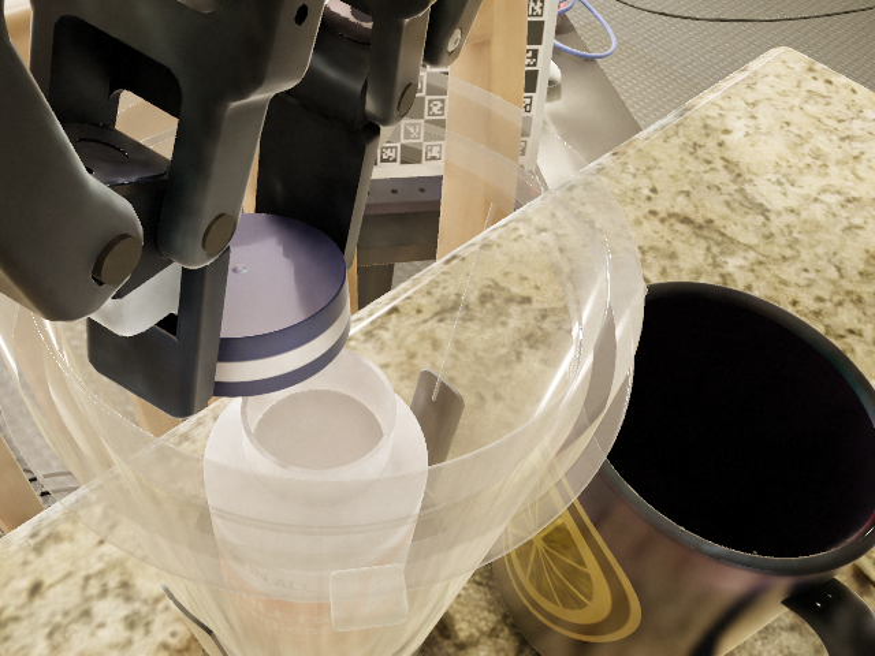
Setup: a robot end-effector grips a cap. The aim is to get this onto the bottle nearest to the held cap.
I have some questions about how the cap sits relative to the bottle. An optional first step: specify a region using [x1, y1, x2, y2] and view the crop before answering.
[10, 90, 490, 570]
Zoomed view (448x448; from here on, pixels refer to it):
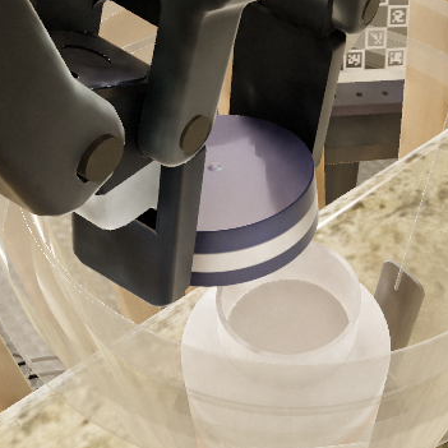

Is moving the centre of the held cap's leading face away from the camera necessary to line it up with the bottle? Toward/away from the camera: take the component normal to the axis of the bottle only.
no

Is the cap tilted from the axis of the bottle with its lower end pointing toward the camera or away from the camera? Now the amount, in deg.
11 deg toward

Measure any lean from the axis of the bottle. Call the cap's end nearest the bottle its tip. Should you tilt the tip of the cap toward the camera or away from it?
away

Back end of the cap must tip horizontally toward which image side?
Right

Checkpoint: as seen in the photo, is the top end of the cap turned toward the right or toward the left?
left
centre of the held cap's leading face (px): (221, 219)
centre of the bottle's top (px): (289, 295)
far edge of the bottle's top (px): (286, 237)
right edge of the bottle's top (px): (361, 291)
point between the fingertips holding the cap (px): (206, 214)
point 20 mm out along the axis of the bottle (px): (291, 239)
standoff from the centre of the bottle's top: 15 mm
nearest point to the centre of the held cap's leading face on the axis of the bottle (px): (291, 254)
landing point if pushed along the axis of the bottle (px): (225, 261)
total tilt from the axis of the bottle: 11 deg
